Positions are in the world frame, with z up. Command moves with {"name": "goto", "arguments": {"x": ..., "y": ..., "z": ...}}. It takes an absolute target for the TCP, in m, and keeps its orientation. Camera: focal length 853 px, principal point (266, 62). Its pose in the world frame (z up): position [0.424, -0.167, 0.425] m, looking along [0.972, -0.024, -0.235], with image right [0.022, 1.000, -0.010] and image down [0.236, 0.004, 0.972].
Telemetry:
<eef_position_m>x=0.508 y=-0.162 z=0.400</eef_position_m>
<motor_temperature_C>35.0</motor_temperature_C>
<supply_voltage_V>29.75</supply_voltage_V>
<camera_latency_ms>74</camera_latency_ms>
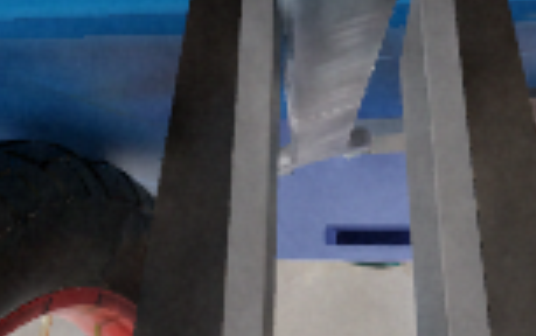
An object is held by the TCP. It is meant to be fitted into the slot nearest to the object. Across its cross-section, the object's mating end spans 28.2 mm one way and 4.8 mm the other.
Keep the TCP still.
{"name": "goto", "arguments": {"x": 0.508, "y": -0.162, "z": 0.400}}
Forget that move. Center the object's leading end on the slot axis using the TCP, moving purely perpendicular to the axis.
{"name": "goto", "arguments": {"x": 0.506, "y": -0.151, "z": 0.418}}
